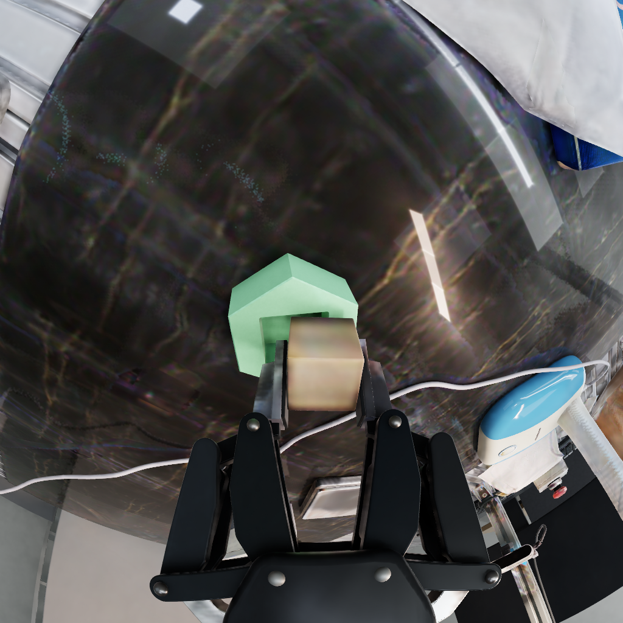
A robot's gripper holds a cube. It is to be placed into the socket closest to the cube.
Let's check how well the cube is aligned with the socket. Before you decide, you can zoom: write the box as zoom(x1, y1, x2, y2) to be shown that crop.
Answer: zoom(230, 250, 420, 440)
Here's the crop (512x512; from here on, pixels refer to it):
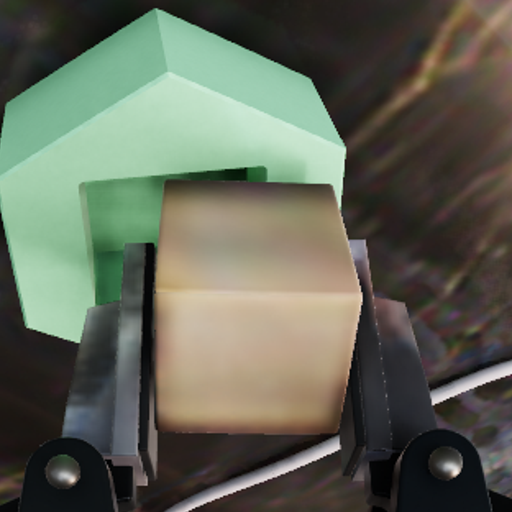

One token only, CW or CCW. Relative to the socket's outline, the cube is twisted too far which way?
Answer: CW

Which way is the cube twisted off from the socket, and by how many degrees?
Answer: Clockwise, 3°

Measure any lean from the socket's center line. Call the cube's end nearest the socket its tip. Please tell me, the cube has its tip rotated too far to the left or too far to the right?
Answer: Too far to the right.

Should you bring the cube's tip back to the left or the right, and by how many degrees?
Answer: The left, 6°

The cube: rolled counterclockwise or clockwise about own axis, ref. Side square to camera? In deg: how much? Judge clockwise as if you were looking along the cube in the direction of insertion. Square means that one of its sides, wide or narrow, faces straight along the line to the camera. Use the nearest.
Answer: 7° clockwise

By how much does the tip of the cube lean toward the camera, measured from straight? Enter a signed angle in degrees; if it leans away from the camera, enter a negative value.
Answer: -7°

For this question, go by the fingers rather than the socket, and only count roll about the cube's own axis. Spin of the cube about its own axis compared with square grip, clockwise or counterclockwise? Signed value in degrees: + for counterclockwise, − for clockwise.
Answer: -3

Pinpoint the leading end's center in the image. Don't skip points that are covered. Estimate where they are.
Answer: [244, 248]

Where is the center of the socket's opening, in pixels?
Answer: [176, 245]

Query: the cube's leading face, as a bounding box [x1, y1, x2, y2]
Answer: [162, 176, 333, 311]

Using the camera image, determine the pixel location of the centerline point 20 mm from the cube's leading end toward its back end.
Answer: [249, 314]

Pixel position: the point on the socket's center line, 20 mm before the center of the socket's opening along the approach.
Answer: [188, 319]

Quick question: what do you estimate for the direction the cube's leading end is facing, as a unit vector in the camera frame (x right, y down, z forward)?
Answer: [-0.01, -0.47, 0.88]

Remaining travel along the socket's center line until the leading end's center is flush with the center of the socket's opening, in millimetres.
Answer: 3.3 mm

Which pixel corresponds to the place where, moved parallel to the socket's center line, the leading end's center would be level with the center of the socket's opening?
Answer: [241, 237]

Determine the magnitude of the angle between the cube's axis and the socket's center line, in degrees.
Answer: 9
